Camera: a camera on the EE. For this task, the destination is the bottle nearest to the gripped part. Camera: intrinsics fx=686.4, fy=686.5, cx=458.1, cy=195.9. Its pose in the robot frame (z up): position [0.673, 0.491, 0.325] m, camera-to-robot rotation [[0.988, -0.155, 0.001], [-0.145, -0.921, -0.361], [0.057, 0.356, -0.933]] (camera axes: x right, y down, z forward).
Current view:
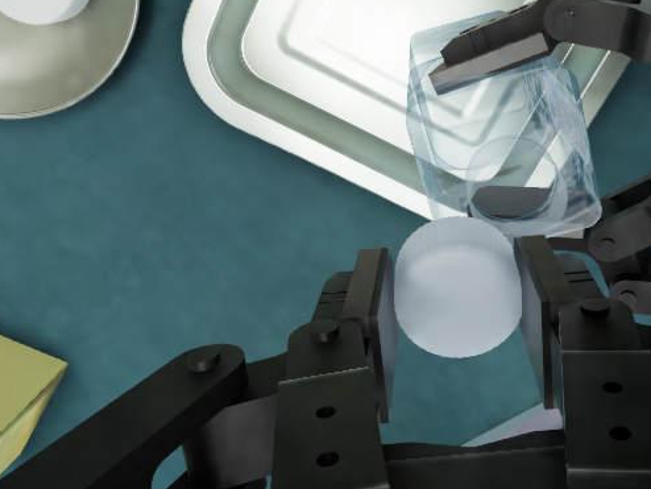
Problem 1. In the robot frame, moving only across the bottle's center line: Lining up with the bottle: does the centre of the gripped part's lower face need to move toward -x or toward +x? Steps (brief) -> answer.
Move to the right ≈ 18.6 mm, along [1.00, 0.08, 0.00]
Move away from the viewer ≈ -11.4 mm, along [0.08, -1.00, 0.00]
x: 18.6 × 1.0 + -11.4 × 0.08 = 17.7 mm
Final answer: +x

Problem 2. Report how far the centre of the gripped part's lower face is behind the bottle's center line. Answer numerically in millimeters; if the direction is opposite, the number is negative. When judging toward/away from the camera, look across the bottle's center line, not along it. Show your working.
Leading end at (456, 271), bottle at (509, 176)
Gap along the axis ≈ 24.3 mm
Pushed straight on, it lands at (451, 230)
Its miss has a component of 39.4 px away from the viewer
Scale that way ≈ 3.44 px/mm
Offset = 39.4 / 3.44 = 11.5 mm
Final answer: 11.5

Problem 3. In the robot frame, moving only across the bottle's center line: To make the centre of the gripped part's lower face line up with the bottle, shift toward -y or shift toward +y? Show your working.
Move to the right ≈ 18.6 mm, along [1.00, 0.08, 0.00]
Move away from the viewer ≈ -11.4 mm, along [0.08, -1.00, 0.00]
y: 18.6 × 0.08 + -11.4 × -1.0 = 12.9 mm
Final answer: +y

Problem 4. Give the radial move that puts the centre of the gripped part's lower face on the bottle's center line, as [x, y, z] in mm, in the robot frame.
[17.6, 12.9, 0.0]

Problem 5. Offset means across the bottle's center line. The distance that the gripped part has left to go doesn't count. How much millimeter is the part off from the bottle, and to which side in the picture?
18.6 mm to the left

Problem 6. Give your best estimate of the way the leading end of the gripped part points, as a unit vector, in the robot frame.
[0.01, 0.01, -1.00]

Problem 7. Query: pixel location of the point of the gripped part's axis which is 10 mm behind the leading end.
(458, 292)

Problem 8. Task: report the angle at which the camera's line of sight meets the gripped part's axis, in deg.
28°

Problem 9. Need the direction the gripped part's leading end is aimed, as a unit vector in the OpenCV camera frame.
[-0.05, -0.37, 0.93]

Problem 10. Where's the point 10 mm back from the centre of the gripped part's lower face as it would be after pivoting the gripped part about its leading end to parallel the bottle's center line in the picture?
(458, 291)
